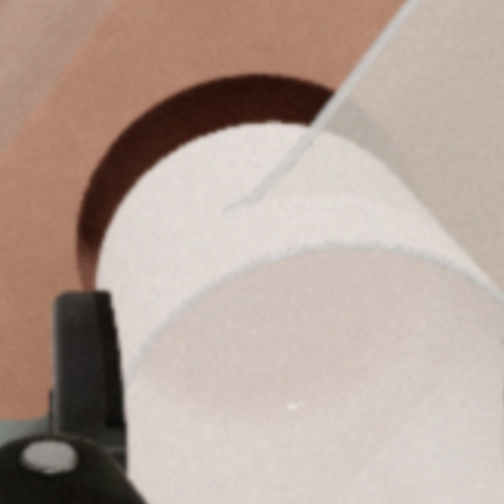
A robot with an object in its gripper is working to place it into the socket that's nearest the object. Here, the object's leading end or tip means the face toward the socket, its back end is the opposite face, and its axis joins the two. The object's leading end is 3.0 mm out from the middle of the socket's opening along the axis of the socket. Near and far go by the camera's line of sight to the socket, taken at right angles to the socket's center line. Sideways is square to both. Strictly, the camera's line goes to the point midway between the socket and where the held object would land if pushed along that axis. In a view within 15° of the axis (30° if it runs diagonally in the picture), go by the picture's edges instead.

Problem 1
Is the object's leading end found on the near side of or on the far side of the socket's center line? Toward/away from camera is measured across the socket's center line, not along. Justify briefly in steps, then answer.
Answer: Leading end at (259, 273), socket at (248, 241)
Gap along the axis ≈ 3.0 mm
Pushed straight in, it lands at (255, 264)
Its miss has a component of 24.4 px to the far side
Scale that way ≈ 6.76 px/mm
Offset = 24.4 / 6.76 = 3.6 mm
So: Far side

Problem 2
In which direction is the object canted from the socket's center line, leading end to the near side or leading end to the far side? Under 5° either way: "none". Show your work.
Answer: If it were straight, the object would be seen about 25° from end-on
It's seen about 25° from end-on
Its back end leans 25 - 25 = 0°
So: none
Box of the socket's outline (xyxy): [76, 74, 420, 395]
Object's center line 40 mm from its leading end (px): (319, 419)
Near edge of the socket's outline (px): (184, 89)
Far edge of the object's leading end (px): (314, 403)
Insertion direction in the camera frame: [0.00, -0.33, 0.94]
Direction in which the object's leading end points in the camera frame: [0.00, -0.34, 0.94]
